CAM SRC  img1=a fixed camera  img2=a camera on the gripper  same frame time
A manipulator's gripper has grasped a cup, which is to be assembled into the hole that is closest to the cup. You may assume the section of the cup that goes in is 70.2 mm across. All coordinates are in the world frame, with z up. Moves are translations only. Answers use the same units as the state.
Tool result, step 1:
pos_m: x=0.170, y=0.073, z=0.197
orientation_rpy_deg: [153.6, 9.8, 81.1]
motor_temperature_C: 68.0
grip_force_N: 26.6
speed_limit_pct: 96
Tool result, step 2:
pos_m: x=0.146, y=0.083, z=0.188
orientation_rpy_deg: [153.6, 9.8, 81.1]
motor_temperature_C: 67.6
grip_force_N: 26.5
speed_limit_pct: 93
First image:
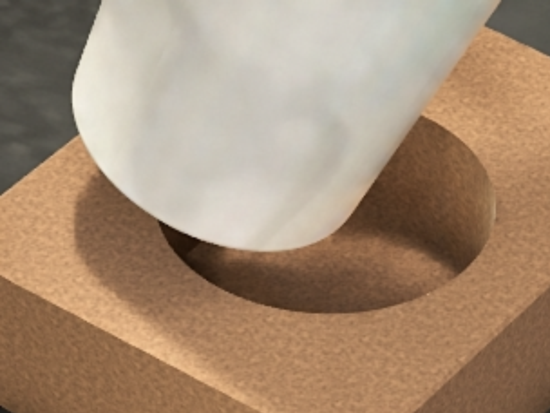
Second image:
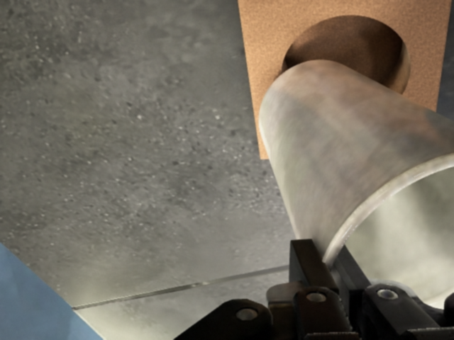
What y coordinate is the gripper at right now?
0.083

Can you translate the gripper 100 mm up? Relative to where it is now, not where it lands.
x=0.000, y=0.000, z=0.100

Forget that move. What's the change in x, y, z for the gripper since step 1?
x=-0.024, y=0.010, z=-0.009

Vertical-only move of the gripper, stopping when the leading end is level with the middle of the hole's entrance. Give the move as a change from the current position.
x=0.000, y=0.000, z=-0.016
